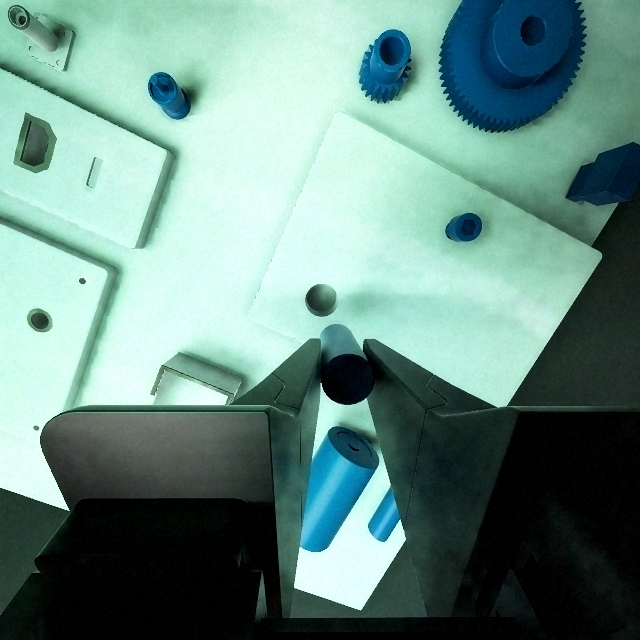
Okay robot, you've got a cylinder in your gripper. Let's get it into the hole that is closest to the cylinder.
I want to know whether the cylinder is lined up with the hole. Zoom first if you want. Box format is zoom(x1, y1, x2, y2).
zoom(240, 240, 420, 420)
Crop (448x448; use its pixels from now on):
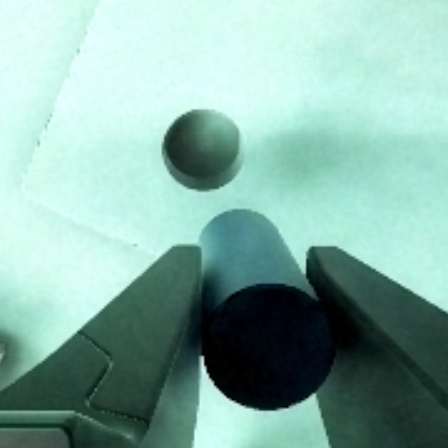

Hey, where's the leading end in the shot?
[239, 251]

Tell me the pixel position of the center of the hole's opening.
[204, 150]

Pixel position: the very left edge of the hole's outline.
[162, 150]

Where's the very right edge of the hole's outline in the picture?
[245, 150]

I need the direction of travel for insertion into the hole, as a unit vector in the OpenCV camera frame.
[-0.03, -0.21, 0.98]

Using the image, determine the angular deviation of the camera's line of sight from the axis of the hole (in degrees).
9

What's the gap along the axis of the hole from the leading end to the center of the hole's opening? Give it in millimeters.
Hard to tell from nearly end-on: about 14 to 30 mm. A side view would settle it.

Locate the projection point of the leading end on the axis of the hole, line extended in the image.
[208, 169]

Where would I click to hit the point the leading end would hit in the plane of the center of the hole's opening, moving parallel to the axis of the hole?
[231, 221]

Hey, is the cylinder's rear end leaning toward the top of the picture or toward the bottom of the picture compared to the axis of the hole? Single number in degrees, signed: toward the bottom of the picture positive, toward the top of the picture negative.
-3

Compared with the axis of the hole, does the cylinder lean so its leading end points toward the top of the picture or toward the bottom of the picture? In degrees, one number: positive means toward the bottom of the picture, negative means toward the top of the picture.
+3

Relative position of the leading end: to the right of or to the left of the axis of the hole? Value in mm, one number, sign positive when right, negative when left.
+5.7

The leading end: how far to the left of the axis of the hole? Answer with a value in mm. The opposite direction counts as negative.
-5.7

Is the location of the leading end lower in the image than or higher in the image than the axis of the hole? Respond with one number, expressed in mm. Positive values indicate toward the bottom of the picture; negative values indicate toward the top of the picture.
+15.0

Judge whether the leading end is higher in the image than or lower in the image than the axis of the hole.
Lower
